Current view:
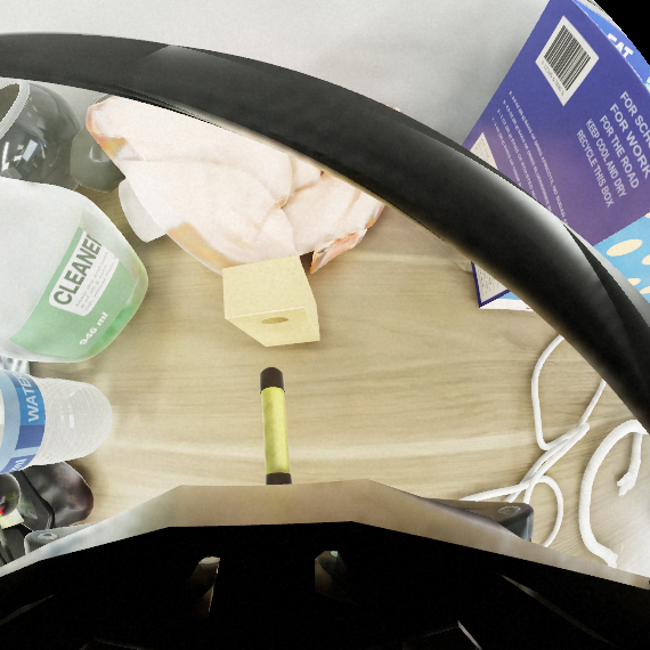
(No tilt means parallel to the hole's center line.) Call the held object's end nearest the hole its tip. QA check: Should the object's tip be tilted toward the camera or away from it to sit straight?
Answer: The tip should be tilted 24° toward the camera.
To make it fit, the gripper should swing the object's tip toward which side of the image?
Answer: Left
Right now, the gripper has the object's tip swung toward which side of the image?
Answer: Right
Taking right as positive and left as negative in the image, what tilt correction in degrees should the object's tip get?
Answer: -2°
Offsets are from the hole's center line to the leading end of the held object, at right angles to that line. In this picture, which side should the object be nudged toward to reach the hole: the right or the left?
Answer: It should be nudged toward the right.
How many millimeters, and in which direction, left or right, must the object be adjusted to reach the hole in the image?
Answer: 4.2 mm, right
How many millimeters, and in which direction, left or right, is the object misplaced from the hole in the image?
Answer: 4.2 mm, left
